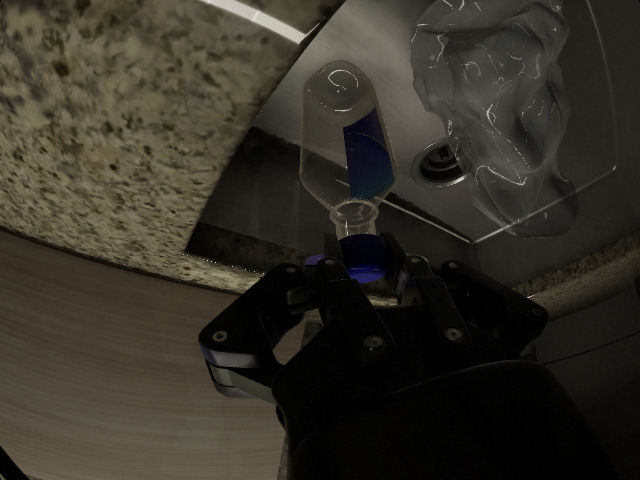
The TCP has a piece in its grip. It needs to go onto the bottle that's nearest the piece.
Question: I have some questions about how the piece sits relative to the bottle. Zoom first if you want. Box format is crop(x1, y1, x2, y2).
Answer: crop(300, 220, 400, 320)
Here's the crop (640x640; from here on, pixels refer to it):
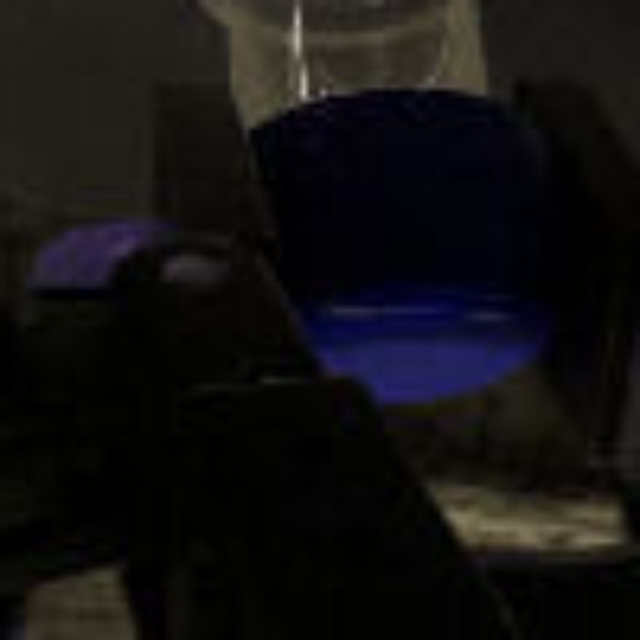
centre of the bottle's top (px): (364, 147)

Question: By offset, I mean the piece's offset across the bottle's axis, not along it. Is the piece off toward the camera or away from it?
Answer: toward

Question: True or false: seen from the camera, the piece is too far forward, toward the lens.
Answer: True
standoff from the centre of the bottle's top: 4.3 mm
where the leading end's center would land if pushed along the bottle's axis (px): (377, 120)
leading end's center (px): (381, 161)
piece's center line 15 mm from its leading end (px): (395, 311)
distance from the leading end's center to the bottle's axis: 5.6 mm
